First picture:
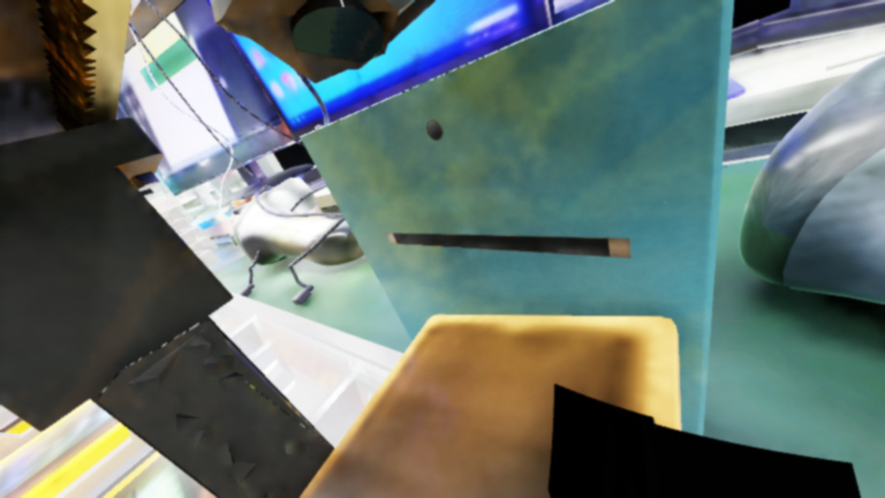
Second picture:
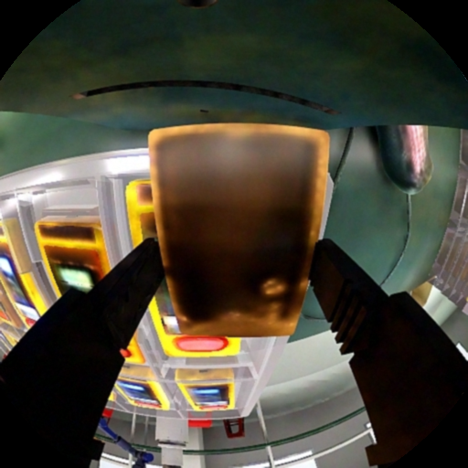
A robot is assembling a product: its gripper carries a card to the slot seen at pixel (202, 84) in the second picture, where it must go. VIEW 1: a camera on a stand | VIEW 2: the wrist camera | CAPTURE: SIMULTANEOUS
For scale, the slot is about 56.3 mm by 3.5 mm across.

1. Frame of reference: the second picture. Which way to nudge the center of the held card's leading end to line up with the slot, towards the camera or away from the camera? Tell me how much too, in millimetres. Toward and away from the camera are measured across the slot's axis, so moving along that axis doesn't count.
Towards, 17 mm

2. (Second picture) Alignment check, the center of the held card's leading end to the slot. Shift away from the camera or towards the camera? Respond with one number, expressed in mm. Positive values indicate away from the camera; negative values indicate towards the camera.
-17

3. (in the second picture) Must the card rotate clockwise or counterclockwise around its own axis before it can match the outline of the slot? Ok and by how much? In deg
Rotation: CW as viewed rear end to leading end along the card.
Clockwise, 9°

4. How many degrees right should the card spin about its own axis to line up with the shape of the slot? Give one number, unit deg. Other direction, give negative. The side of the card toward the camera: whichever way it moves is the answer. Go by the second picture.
9

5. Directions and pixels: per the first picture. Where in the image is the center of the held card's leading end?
(523, 318)

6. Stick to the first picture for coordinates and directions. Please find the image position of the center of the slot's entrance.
(473, 241)

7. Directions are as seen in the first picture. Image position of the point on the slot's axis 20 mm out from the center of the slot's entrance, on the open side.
(420, 298)

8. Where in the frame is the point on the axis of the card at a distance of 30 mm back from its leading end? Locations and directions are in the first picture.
(463, 454)

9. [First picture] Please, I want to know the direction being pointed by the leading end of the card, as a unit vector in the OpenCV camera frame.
[0.49, -0.56, 0.67]

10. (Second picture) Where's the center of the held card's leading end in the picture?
(239, 123)

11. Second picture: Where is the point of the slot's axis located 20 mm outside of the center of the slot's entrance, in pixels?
(192, 177)

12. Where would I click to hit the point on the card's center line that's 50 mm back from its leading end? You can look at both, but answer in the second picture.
(237, 273)

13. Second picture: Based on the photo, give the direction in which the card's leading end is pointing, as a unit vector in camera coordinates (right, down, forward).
[0.00, -0.92, -0.39]

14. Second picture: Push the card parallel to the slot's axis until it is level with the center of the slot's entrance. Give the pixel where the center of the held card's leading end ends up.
(240, 108)

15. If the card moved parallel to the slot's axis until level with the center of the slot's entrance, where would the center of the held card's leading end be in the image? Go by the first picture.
(532, 303)

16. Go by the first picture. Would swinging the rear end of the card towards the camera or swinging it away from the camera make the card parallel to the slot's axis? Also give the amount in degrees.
Away, 4°
